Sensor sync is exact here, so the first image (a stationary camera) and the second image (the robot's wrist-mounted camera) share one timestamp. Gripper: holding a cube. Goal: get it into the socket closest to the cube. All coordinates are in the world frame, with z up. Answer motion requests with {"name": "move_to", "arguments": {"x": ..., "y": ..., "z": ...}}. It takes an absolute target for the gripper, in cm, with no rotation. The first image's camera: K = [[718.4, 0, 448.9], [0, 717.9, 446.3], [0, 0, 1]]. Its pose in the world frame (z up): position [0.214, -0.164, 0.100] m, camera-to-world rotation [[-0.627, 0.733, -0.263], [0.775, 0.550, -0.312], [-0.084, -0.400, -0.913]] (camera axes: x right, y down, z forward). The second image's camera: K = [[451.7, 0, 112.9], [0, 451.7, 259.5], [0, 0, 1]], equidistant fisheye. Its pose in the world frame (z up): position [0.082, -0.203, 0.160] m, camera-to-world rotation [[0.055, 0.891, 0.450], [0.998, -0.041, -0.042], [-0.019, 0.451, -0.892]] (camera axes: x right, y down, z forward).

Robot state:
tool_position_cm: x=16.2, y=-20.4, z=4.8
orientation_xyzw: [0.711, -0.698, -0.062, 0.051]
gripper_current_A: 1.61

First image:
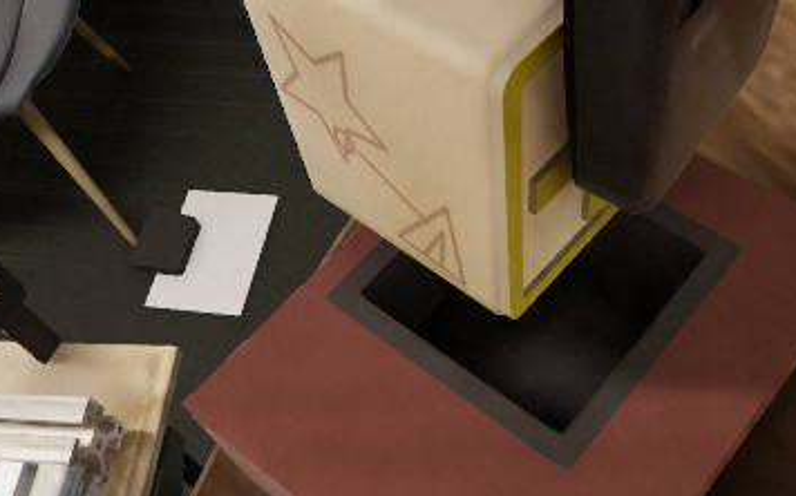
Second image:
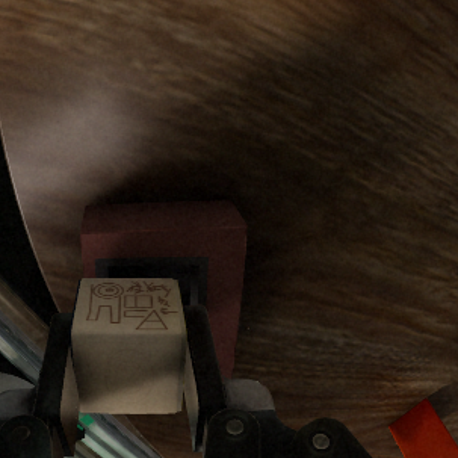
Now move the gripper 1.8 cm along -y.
{"name": "move_to", "arguments": {"x": 16.2, "y": -22.2, "z": 4.8}}
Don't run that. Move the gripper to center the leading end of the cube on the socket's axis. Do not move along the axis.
{"name": "move_to", "arguments": {"x": 16.4, "y": -19.6, "z": 4.8}}
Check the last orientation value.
[0.711, -0.698, -0.062, 0.051]
